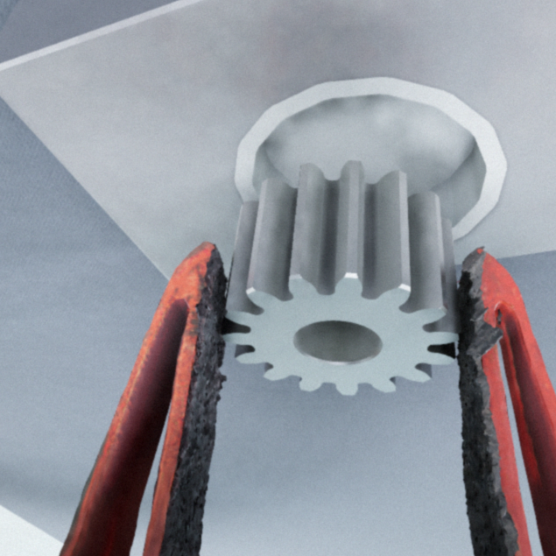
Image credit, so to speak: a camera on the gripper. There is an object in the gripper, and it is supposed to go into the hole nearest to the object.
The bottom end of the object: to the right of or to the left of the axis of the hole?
left
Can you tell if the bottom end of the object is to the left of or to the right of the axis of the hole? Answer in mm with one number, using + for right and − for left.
-5
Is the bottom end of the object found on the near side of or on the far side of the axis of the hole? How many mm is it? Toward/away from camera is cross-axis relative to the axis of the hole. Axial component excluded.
far side, 1 mm
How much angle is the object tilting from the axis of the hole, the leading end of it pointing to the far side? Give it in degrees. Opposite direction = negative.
1
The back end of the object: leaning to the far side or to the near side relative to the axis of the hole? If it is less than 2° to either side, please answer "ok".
ok
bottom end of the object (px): (342, 233)
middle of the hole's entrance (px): (365, 183)
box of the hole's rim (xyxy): [252, 94, 486, 251]
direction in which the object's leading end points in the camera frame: [0.11, -0.78, 0.61]
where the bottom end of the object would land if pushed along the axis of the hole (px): (343, 188)
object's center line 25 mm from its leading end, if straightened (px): (337, 343)
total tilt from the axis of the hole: 1°
